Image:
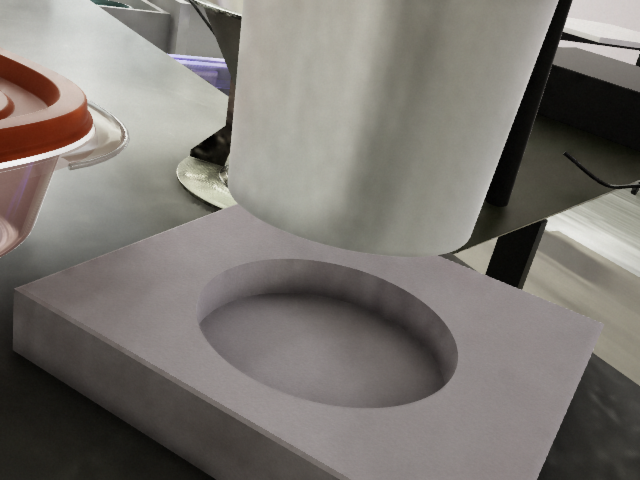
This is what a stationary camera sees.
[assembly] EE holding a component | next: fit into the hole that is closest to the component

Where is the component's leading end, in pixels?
[348, 208]

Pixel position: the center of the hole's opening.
[328, 321]

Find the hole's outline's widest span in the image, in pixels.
267 px

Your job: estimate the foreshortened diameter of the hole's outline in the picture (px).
138 px

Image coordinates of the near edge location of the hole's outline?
[310, 401]

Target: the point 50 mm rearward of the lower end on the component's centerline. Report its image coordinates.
[390, 22]

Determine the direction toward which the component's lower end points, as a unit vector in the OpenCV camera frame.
[-0.20, 0.92, 0.35]

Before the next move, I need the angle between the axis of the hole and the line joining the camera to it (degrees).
59 deg

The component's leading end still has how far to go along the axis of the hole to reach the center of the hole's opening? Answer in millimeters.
31.3 mm

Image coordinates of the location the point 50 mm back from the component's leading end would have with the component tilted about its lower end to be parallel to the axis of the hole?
[391, 24]

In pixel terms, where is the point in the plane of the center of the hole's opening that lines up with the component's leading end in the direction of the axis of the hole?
[325, 305]

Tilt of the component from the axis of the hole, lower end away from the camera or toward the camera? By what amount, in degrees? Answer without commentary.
toward, 4 deg

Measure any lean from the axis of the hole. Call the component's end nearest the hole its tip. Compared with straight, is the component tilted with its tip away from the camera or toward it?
It's tilted with its tip toward the camera.

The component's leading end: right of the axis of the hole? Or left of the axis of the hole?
left

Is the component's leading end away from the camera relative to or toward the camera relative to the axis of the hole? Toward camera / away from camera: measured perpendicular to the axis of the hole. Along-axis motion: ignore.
away

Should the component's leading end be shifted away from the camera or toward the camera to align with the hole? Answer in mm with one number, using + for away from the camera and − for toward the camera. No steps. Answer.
-8.6

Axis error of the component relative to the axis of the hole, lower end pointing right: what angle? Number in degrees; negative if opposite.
+1

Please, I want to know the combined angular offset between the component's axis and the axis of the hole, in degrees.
4 deg
